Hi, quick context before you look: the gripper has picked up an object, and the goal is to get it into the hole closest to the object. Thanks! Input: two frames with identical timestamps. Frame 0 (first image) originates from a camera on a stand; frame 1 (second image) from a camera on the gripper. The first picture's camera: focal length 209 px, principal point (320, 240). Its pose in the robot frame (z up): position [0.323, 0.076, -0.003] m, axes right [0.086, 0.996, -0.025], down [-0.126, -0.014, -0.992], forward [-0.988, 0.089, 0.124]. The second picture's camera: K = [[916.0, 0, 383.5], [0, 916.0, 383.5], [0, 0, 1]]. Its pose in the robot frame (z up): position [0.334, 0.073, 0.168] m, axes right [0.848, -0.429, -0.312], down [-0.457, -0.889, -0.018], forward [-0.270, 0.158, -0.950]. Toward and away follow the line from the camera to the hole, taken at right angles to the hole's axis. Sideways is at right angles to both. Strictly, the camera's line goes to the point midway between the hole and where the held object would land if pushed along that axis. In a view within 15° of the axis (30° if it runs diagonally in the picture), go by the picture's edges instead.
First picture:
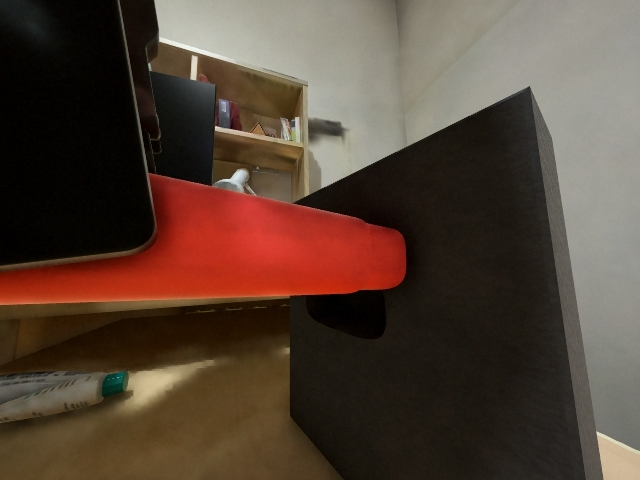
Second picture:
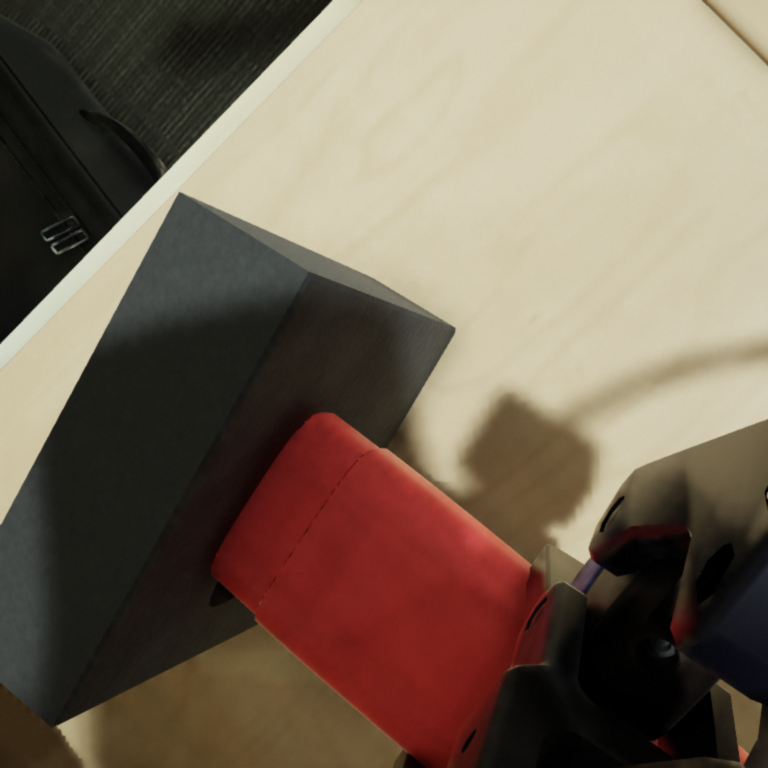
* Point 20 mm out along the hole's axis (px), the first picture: (289, 309)
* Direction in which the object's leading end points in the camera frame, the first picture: [0.84, 0.11, 0.54]
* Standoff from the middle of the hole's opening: 3 mm
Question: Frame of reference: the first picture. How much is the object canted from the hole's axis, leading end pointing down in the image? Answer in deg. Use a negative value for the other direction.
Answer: +4
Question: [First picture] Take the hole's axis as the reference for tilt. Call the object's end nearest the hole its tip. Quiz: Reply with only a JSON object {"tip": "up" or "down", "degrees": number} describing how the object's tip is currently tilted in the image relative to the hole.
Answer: {"tip": "down", "degrees": 4}
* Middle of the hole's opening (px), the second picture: (267, 524)
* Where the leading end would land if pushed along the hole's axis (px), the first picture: (358, 259)
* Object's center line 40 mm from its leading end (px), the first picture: (221, 248)
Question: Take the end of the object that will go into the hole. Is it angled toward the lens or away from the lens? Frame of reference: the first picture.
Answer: Toward the lens
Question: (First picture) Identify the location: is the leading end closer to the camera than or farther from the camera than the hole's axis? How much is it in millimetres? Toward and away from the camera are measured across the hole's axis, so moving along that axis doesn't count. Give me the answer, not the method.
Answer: Closer, 13 mm
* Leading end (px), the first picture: (352, 259)
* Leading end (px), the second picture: (272, 492)
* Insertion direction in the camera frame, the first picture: [0.80, 0.05, 0.59]
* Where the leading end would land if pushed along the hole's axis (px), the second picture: (262, 485)
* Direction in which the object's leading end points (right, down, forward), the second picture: [-0.76, -0.57, 0.33]
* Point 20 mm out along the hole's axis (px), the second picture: (339, 576)
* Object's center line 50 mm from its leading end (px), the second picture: (466, 656)
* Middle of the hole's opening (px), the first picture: (336, 301)
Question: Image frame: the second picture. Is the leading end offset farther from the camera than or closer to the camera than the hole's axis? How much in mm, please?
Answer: Closer, 18 mm
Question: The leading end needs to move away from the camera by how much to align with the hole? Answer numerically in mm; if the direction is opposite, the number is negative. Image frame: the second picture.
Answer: +18
